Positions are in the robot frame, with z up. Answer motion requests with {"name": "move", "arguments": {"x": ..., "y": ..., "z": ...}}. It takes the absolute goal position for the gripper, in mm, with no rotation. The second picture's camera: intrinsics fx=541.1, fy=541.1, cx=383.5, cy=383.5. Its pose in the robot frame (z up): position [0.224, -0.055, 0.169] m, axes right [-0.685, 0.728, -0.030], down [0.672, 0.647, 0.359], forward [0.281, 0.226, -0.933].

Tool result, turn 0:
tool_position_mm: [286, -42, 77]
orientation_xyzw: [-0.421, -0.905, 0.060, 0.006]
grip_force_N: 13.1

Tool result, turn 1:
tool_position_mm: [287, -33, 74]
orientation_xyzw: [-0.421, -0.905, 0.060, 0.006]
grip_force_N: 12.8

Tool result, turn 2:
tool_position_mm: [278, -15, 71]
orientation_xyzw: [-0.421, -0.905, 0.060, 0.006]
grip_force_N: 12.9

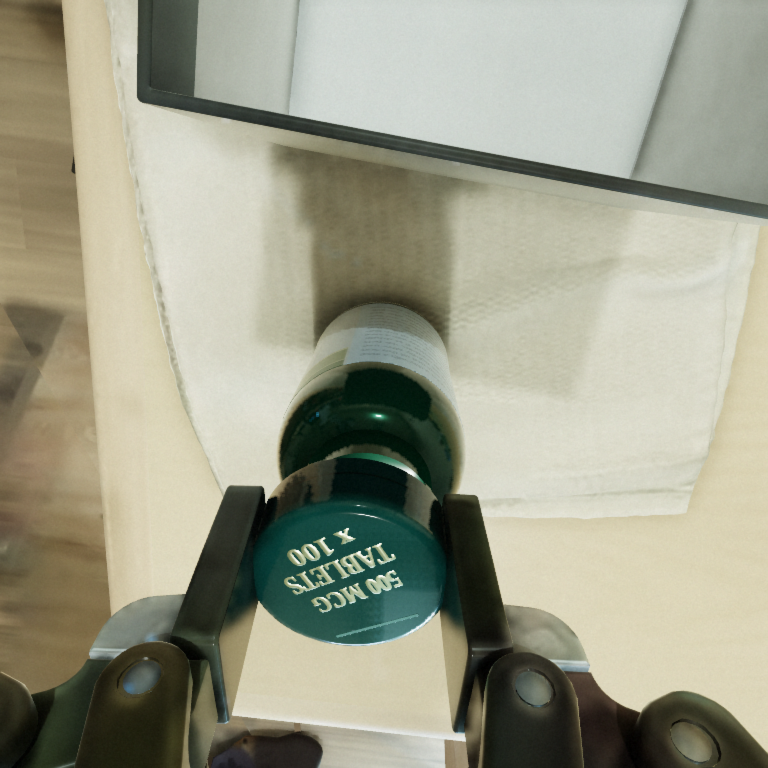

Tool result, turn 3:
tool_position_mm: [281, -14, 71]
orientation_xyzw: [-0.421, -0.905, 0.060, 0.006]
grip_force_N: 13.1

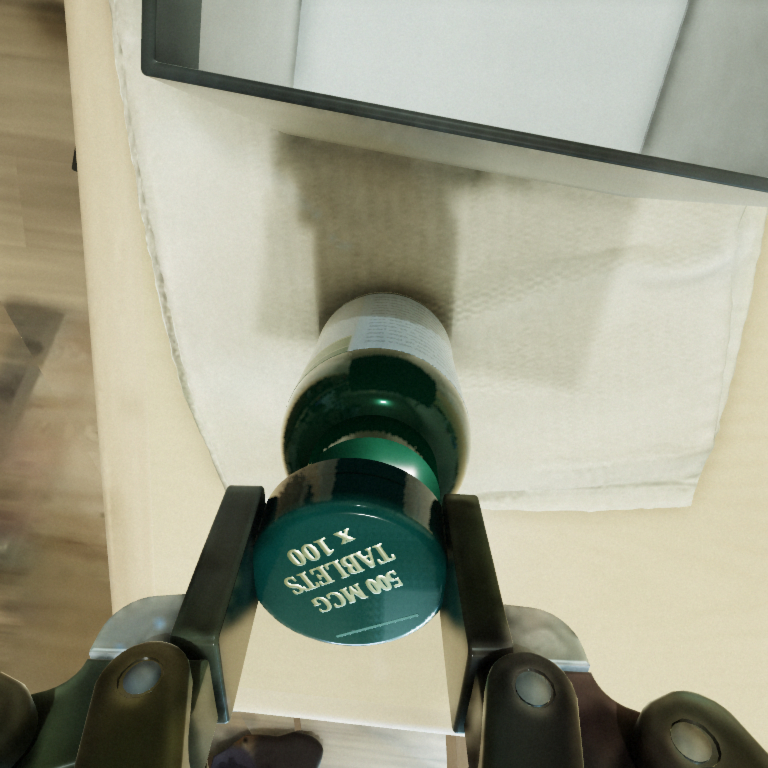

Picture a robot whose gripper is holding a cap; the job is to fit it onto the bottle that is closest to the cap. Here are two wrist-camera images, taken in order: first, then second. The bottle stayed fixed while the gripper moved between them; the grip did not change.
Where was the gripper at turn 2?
[278, -15, 71]
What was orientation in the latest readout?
[-0.421, -0.905, 0.060, 0.006]
